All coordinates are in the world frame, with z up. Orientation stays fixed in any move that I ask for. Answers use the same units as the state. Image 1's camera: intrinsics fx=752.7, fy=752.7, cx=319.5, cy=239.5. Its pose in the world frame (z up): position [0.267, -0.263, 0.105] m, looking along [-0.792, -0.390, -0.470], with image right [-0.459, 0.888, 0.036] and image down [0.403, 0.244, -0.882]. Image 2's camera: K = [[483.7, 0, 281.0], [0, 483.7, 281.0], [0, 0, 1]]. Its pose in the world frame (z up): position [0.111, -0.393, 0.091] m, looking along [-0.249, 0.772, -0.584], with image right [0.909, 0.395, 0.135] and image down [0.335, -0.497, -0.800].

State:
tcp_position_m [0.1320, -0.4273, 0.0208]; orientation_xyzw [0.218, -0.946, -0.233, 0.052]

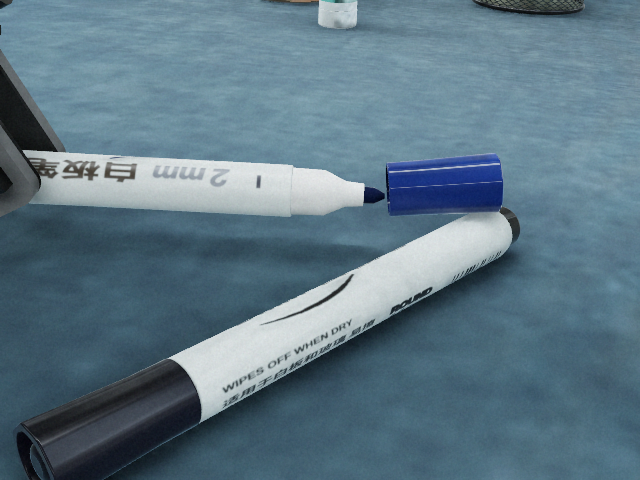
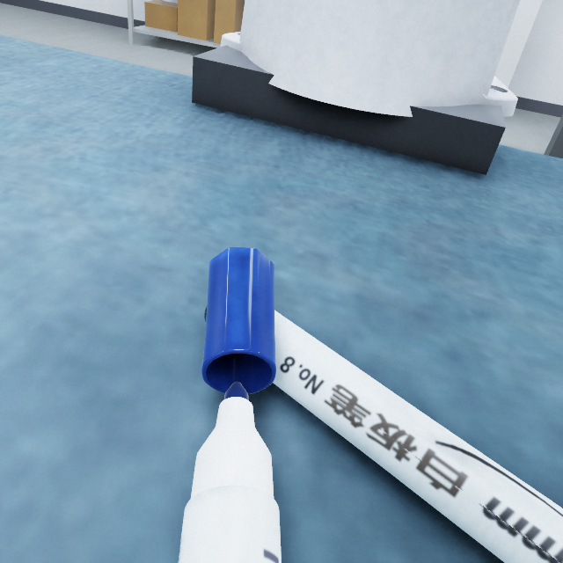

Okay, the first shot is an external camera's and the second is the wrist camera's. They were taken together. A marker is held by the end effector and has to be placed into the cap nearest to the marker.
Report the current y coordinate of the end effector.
-0.4273 m
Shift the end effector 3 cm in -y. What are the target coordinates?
[0.1320, -0.4573, 0.0208]
